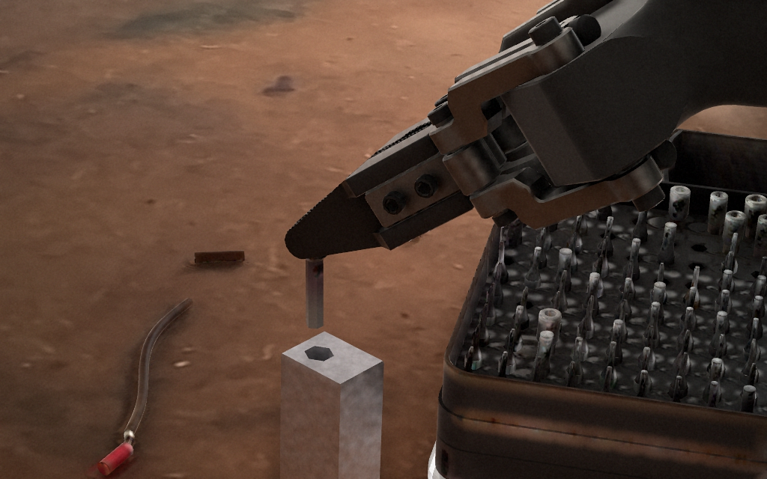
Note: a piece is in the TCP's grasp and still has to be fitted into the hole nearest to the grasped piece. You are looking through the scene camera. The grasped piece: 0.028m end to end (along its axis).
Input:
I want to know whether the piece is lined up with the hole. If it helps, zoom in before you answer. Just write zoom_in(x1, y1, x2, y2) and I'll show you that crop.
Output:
zoom_in(250, 240, 410, 400)
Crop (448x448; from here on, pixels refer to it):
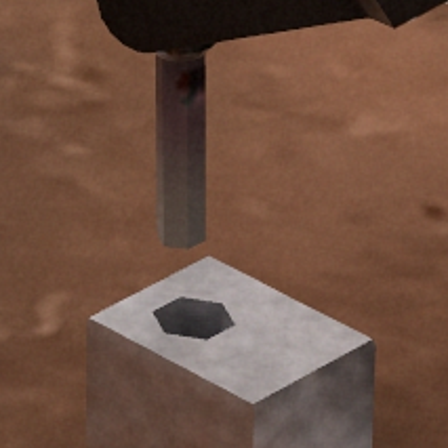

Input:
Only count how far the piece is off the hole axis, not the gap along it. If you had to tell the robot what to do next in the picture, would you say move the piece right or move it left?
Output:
I'd say move it right.

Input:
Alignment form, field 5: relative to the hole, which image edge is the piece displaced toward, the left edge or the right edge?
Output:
Left edge

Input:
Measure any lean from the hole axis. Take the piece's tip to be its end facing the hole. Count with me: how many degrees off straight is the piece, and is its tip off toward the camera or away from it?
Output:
2 degrees, toward the camera.

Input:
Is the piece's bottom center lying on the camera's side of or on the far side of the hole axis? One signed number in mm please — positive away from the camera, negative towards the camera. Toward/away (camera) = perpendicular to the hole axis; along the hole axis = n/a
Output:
1.6

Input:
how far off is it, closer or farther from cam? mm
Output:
farther, 1.6 mm

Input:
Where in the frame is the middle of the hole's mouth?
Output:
[193, 318]

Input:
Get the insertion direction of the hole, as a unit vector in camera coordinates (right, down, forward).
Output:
[-0.03, 0.88, 0.47]

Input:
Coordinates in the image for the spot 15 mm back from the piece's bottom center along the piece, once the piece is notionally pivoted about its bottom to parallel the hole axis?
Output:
[183, 93]

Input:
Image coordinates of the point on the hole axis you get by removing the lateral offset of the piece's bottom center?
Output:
[195, 246]

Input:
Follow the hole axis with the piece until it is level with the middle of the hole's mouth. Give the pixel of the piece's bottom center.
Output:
[180, 309]
